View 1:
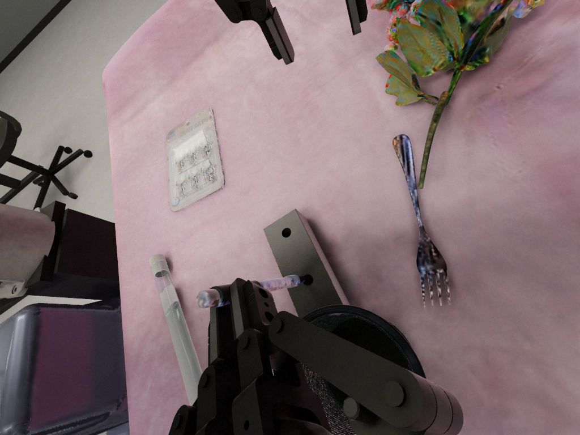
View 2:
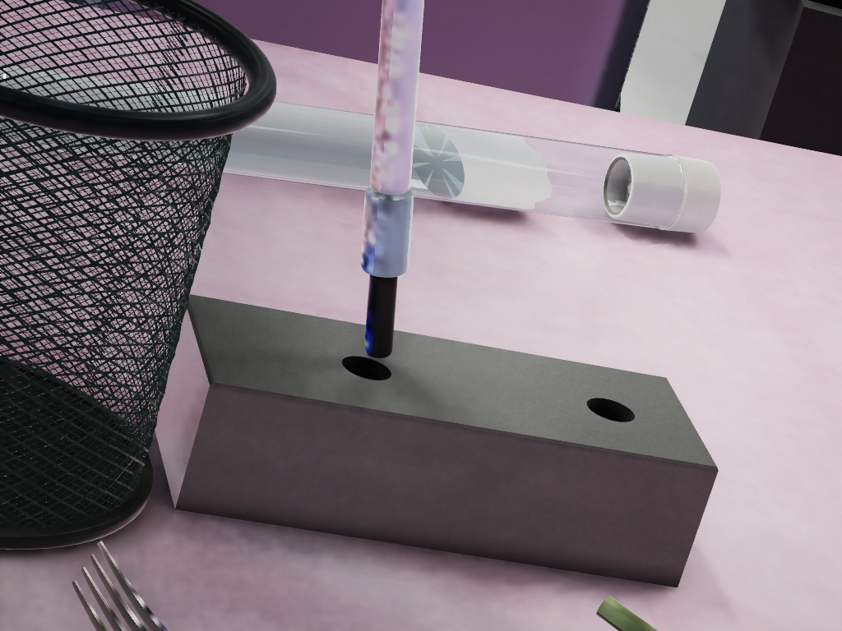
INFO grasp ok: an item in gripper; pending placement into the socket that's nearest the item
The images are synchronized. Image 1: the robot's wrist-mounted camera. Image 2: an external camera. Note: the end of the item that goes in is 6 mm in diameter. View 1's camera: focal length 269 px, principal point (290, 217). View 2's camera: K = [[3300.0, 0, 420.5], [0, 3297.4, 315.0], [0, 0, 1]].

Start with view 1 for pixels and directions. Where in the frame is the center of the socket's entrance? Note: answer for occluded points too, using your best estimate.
(307, 279)
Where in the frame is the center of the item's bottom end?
(302, 279)
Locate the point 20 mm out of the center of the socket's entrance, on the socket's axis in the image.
(299, 277)
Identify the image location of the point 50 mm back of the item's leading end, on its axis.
(280, 283)
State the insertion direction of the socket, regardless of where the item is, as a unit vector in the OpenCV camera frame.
[0.42, 0.33, 0.85]
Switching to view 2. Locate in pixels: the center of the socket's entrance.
(366, 368)
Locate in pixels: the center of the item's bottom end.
(377, 354)
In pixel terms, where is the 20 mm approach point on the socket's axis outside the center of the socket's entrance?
(391, 283)
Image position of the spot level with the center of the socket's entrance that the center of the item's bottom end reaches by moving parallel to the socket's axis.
(375, 362)
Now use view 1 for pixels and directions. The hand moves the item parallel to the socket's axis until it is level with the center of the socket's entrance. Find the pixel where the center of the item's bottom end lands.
(303, 279)
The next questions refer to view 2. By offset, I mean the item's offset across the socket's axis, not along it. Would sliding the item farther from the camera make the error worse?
Yes
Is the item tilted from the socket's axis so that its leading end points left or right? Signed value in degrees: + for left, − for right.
-12
